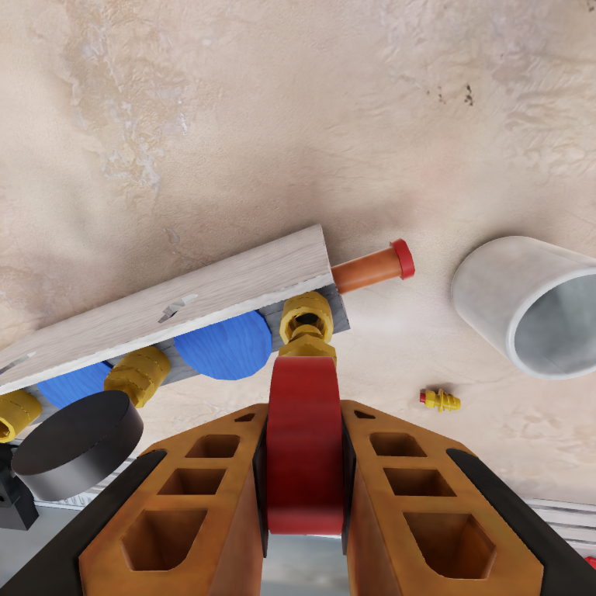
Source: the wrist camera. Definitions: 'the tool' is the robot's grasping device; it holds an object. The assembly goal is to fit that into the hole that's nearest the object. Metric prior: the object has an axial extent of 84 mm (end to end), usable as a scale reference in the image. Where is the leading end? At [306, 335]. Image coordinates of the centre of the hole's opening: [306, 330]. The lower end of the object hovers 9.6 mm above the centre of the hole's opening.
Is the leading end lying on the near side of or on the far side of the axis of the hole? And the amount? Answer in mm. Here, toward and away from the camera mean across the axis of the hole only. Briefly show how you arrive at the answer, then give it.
Leading end at [306, 335], hole at [306, 330]
Gap along the axis ≈ 9.6 mm
Pushed straight in, it lands at [306, 326]
Its miss has a component of 4.5 px to the near side
Scale that way ≈ 1.59 px/mm
Offset = 4.5 / 1.59 = 2.8 mm
So: Near side, 2.8 mm
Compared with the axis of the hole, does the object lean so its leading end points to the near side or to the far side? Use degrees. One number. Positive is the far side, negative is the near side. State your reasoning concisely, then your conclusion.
Leading end at [306, 335]
50 mm back along its center line: [307, 410]
If it were straight, that would be at [305, 412]
The difference has a component of 2.6 px to the near side
At about 2.15 px/mm, that's 2.6 / 2.15 = 1.2 mm
Its tail end leans asin(1.2 / 50) = 1° that way, so its leading end points to the far side
So: +1
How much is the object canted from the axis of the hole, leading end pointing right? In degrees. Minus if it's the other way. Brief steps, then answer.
Leading end at [306, 335]
50 mm back along its center line: [307, 410]
If it were straight, that would be at [305, 412]
The difference has a component of 2.3 px right
At about 2.89 px/mm, that's 2.3 / 2.89 = 0.8 mm
Its tail end leans asin(0.8 / 50) = 1° that way, so its leading end points left
So: -1
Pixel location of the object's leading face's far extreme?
[306, 347]
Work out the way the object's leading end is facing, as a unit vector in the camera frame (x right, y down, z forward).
[0.02, -0.39, 0.92]
